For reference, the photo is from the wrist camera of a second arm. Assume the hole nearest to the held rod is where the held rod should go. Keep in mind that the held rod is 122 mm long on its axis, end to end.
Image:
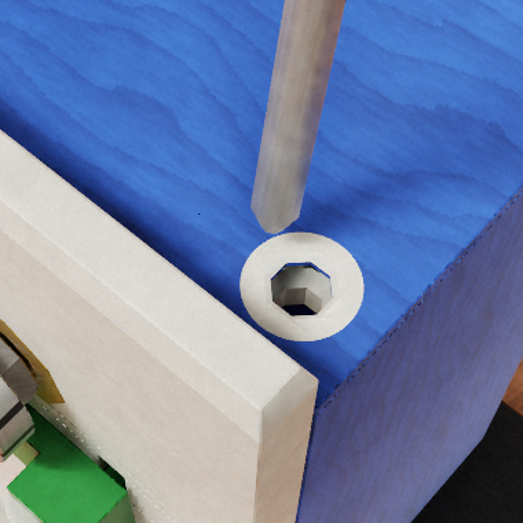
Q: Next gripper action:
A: Tilt the held rod's upper end 4° to the left and 8° toward the viewer, pivoting on its leading end. Shift the held rod 5 mm to the right and 7 mm toward the viewer. Then guide it straight in.
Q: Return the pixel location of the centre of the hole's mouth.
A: [301, 285]
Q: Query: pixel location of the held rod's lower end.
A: [272, 225]
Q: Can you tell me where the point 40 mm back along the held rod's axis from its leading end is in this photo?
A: [310, 26]
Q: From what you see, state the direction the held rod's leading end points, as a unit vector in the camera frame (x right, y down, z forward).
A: [-0.03, 0.58, 0.82]
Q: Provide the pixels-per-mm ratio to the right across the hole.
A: 6.9
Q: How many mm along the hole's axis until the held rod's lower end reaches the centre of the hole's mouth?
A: 5 mm
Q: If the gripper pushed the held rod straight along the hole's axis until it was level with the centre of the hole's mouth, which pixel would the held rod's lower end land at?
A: [271, 242]
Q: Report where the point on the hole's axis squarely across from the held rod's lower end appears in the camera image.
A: [303, 270]
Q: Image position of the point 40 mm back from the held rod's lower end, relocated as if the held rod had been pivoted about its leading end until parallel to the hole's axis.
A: [284, 58]
